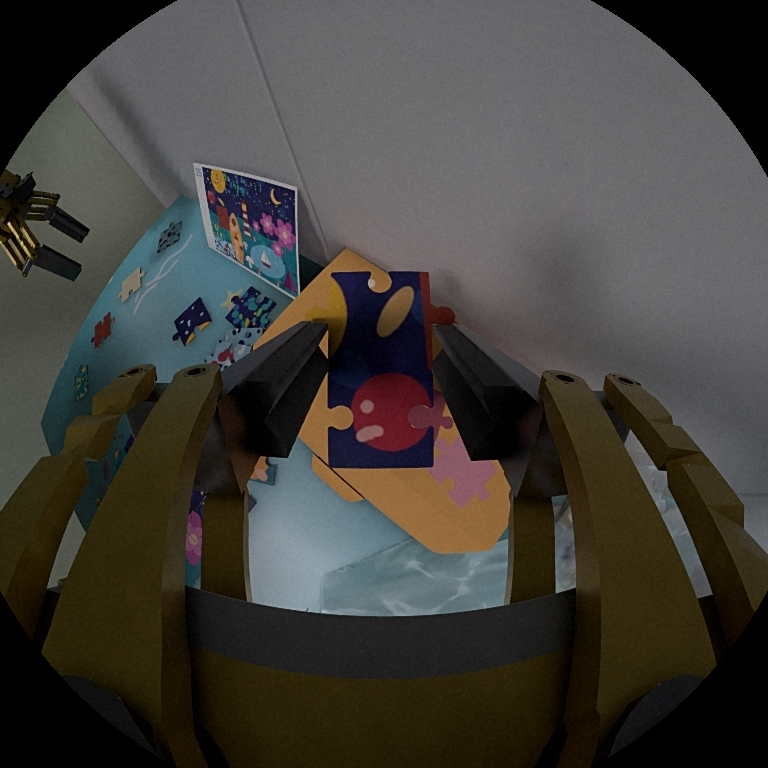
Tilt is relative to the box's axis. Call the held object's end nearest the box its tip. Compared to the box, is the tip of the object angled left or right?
Left.
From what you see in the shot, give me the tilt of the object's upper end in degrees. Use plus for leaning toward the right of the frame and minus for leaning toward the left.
4°
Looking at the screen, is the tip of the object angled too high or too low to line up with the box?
Too high
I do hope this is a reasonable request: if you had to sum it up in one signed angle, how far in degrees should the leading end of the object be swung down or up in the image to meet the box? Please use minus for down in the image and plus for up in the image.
-8°
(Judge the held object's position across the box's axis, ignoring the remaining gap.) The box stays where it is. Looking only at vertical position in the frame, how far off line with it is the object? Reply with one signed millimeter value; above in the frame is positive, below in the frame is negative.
-7.6 mm
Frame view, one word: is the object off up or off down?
down
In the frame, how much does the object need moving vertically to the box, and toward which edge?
7.6 mm, toward the top edge
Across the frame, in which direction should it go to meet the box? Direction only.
right
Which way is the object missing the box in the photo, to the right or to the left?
It's missing it to the left.
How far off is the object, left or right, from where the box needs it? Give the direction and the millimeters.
17.6 mm left
